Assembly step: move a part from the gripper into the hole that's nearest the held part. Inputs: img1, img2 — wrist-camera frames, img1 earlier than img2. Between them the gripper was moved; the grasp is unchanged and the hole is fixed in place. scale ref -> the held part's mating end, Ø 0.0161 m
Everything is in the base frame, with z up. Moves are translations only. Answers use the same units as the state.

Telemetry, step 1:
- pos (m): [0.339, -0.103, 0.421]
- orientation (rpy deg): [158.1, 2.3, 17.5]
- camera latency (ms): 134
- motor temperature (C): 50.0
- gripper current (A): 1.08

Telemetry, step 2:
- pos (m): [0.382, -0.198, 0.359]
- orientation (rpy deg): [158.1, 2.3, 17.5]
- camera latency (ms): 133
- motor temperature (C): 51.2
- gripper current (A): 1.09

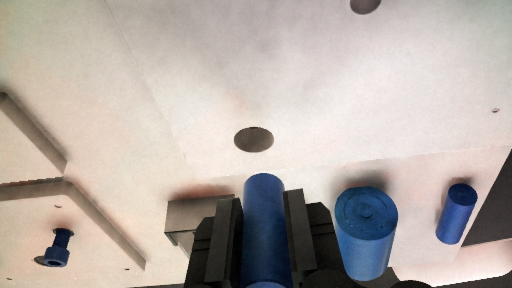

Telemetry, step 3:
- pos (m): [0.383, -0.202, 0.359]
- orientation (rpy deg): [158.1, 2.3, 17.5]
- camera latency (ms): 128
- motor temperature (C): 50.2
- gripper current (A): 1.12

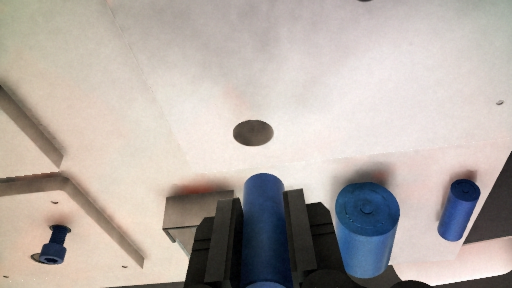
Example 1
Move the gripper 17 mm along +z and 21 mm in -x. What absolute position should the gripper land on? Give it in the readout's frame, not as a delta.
[0.362, -0.202, 0.376]

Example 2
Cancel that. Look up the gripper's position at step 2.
[0.382, -0.198, 0.359]

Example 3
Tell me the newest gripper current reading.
1.12 A
